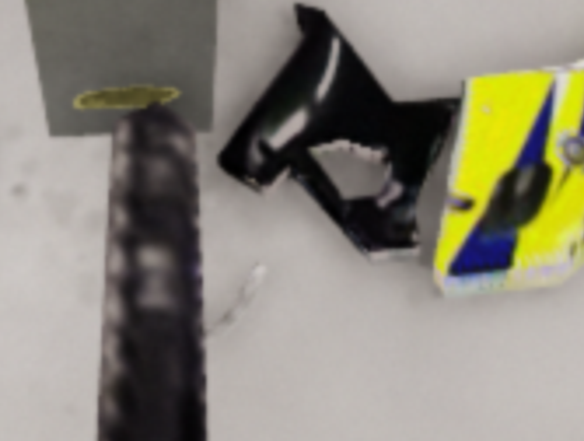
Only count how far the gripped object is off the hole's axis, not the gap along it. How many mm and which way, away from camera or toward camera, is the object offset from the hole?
2.6 mm toward the camera.
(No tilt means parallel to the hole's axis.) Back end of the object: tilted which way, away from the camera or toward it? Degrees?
Away from the camera, 11°
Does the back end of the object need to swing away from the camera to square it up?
No
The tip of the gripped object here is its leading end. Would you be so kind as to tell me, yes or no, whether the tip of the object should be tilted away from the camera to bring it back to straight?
Yes
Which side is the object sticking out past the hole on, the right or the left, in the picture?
right
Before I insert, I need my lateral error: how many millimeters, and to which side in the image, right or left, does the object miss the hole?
3.4 mm, right
